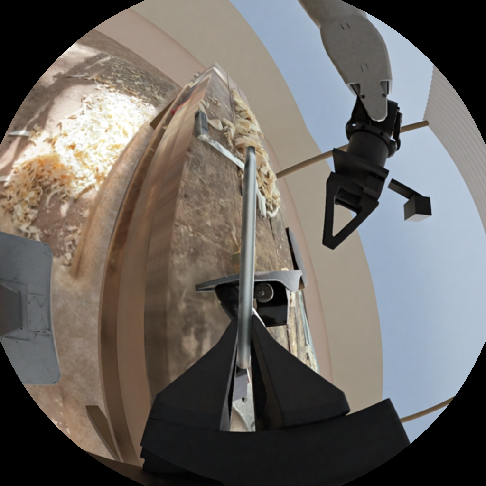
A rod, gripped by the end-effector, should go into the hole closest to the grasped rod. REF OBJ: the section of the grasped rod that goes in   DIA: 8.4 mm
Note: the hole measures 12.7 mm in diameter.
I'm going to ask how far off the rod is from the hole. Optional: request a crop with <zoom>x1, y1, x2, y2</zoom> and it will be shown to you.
<zoom>190, 310, 290, 410</zoom>
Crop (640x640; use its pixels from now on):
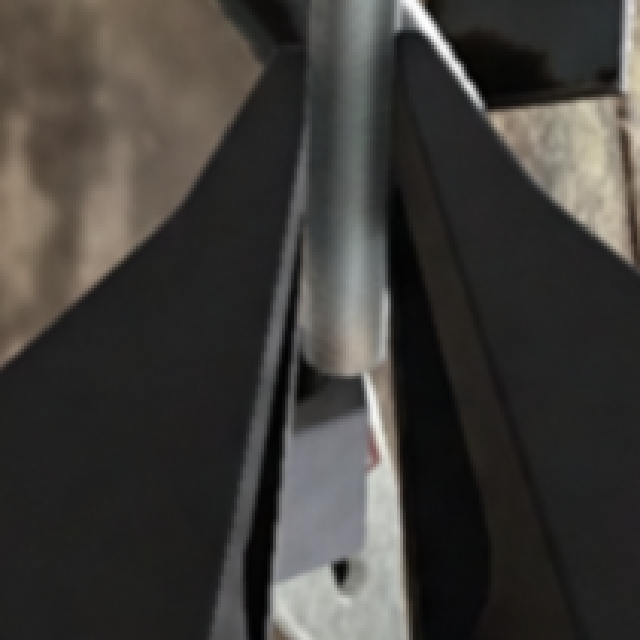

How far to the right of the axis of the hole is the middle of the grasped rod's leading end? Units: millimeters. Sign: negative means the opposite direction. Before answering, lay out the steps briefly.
Leading end at x=343, y=358, hole at x=261, y=373
Gap along the axis ≈ 3.7 mm
Pushed straight in, it lands at x=343, y=385
Its miss has a component of 81.6 px right
Scale that way ≈ 9.47 px/mm
Offset = 81.6 / 9.47 = 8.6 mm
Answer: 8.6

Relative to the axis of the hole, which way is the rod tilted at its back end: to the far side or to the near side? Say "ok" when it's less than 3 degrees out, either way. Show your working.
Leading end at x=343, y=358
30 mm back along its center line: x=354, y=112
If it were straight, that would be at x=349, y=111
The difference has a component of 0.2 px to the near side
At about 4.04 px/mm, that's 0.2 / 4.04 = 0.0 mm
Its back end leans asin(0.0 / 30) = 0° that way
Answer: ok
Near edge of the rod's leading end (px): x=344, y=381
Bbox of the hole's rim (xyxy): [202, 342, 321, 407]
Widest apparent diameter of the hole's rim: 120 px
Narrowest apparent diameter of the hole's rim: 65 px
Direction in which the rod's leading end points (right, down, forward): [-0.03, 1.00, -0.06]
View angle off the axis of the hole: 53 degrees
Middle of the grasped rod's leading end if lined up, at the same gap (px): x=261, y=347
